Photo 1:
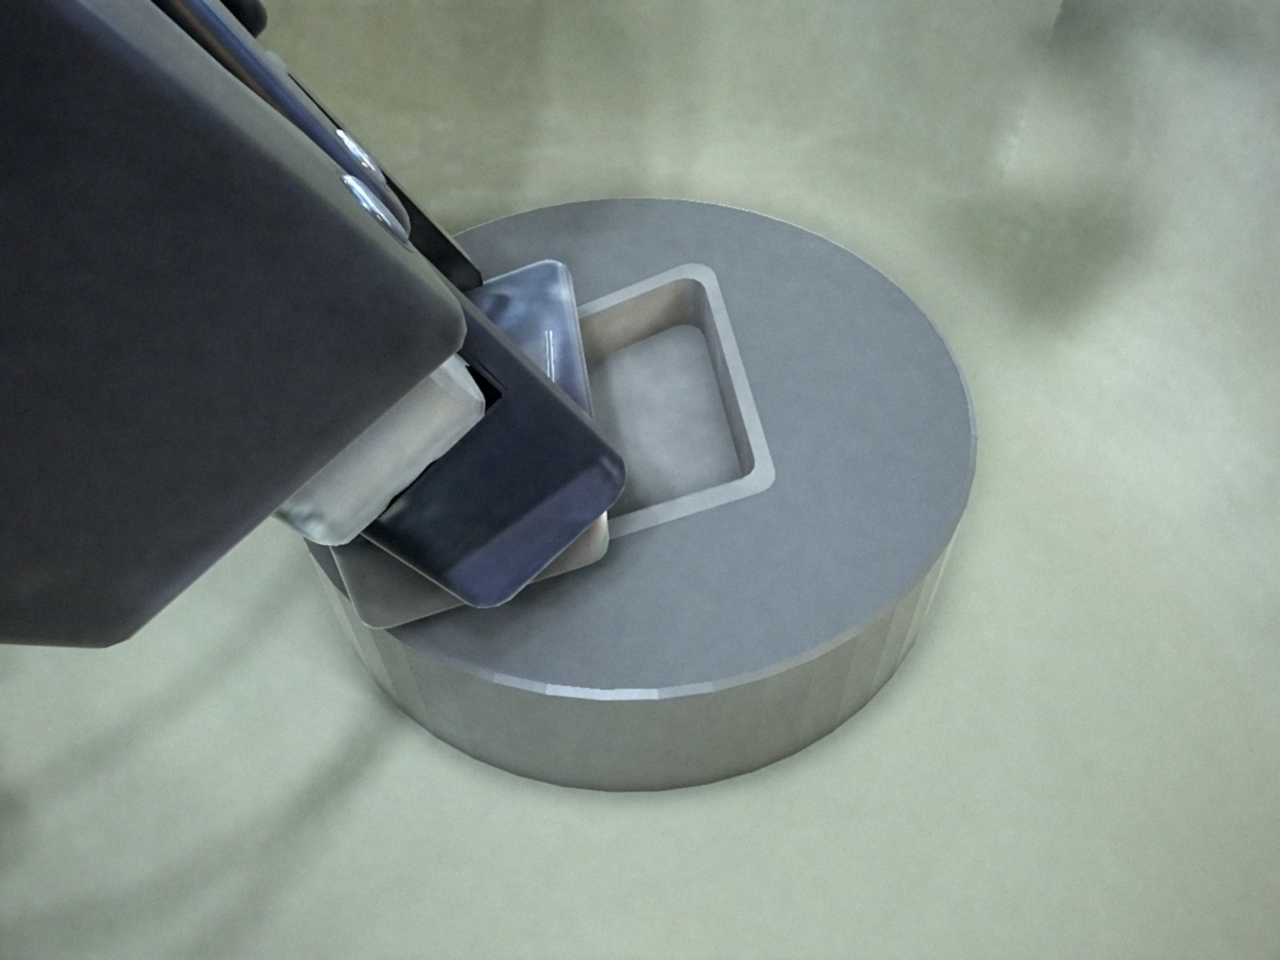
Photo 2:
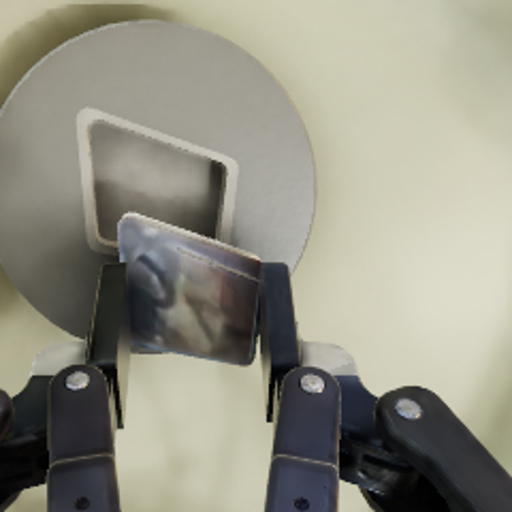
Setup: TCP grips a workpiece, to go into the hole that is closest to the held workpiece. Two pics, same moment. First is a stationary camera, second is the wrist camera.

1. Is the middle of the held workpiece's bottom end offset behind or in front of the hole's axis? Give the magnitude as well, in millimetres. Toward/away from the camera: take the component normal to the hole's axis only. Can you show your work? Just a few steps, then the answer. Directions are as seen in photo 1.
Leading end at (481, 472), hole at (629, 391)
Gap along the axis ≈ 5.5 mm
Pushed straight in, it lands at (487, 500)
Its miss has a component of 92.2 px toward the viewer
Scale that way ≈ 5.35 px/mm
Offset = 92.2 / 5.35 = 17.2 mm
Answer: 17.2 mm in front
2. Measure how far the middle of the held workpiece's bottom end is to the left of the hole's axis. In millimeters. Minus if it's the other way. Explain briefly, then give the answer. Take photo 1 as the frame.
Leading end at (481, 472), hole at (629, 391)
Gap along the axis ≈ 5.5 mm
Pushed straight in, it lands at (487, 500)
Its miss has a component of 152.5 px to the left
Scale that way ≈ 7.3 px/mm
Offset = 152.5 / 7.3 = 20.9 mm
Answer: 20.9
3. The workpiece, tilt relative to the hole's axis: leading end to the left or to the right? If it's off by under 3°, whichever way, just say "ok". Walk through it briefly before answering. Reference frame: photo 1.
Leading end at (481, 472)
10 mm back along its center line: (469, 414)
If it were straight, that would be at (470, 418)
The difference has a component of 1.0 px to the left
At about 8.42 px/mm, that's 1.0 / 8.42 = 0.1 mm
Its rear end leans asin(0.1 / 10) = 1° that way, so its leading end points to the right
Answer: ok
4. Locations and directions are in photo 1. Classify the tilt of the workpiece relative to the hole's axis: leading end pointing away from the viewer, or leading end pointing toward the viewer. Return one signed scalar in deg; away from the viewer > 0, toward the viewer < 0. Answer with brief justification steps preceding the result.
Leading end at (481, 472)
10 mm back along its center line: (469, 414)
If it were straight, that would be at (470, 418)
The difference has a component of 3.5 px away from the viewer
At about 5.95 px/mm, that's 3.5 / 5.95 = 0.6 mm
Its rear end leans asin(0.6 / 10) = 3° that way, so its leading end points toward the viewer
Answer: -3
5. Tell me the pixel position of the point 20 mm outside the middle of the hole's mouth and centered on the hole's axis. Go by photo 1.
(625, 280)
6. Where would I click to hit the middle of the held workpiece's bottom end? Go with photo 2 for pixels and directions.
(186, 282)
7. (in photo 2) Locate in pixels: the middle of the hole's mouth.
(153, 193)
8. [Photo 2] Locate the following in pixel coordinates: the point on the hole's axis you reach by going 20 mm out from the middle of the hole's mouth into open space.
(155, 199)
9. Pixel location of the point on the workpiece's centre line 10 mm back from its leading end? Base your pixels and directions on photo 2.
(187, 290)
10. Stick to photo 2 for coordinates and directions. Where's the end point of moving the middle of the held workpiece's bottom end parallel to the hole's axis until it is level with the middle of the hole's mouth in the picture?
(184, 278)
